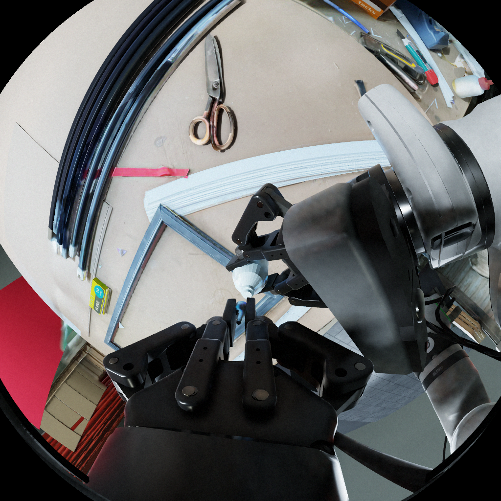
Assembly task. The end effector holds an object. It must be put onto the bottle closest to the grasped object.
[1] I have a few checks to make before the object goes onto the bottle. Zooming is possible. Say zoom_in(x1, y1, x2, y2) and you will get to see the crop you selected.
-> zoom_in(200, 260, 300, 360)
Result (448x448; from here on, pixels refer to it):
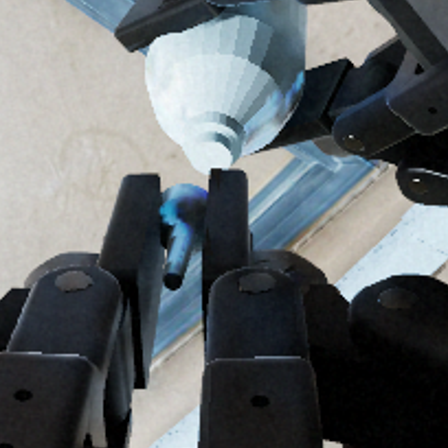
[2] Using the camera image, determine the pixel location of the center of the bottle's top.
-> [210, 158]
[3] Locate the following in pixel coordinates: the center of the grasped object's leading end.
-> [186, 217]
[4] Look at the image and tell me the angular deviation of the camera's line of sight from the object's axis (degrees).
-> 18 degrees
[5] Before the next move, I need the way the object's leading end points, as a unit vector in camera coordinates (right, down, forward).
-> [0.04, -0.02, 1.00]
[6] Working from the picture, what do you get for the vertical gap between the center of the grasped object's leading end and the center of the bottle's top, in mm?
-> 28.2 mm
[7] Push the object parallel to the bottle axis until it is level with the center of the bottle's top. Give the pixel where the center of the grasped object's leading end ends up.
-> [199, 132]
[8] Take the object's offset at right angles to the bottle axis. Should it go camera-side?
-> No.
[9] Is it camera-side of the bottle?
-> Yes.
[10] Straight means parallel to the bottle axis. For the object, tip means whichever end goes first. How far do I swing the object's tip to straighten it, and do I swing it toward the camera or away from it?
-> 22°, toward the camera
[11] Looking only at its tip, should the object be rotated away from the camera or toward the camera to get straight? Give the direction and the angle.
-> Toward the camera, 22°
